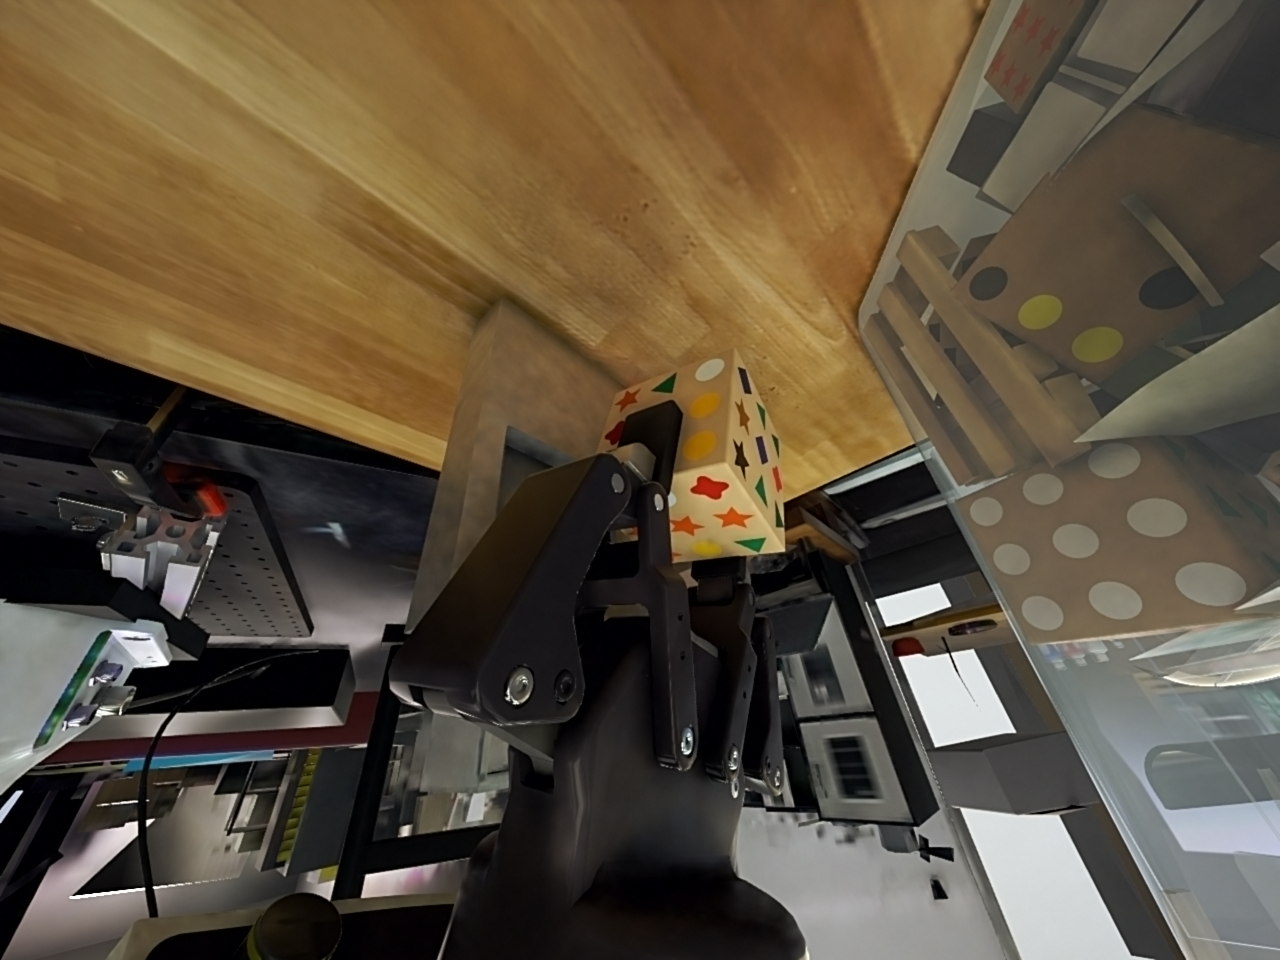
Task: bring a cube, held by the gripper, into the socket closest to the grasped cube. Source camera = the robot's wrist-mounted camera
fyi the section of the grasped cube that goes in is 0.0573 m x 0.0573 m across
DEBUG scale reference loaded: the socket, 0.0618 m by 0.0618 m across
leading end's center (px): (635, 480)
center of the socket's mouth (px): (564, 511)
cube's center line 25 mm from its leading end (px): (684, 468)
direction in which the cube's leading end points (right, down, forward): [-0.83, 0.19, 0.53]
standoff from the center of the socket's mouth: 22.4 mm
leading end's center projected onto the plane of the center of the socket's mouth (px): (601, 499)
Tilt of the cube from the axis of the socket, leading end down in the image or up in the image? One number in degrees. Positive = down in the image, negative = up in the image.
-14
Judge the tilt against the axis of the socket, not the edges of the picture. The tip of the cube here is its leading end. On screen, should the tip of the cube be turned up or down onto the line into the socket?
down
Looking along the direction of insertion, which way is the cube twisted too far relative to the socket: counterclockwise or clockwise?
clockwise
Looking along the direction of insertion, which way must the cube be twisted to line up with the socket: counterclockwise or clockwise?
counterclockwise
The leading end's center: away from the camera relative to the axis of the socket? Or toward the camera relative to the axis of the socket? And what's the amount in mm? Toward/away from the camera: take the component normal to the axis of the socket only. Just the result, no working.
26.0 mm away
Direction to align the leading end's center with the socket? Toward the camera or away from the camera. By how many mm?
26.0 mm toward
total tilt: 14 degrees
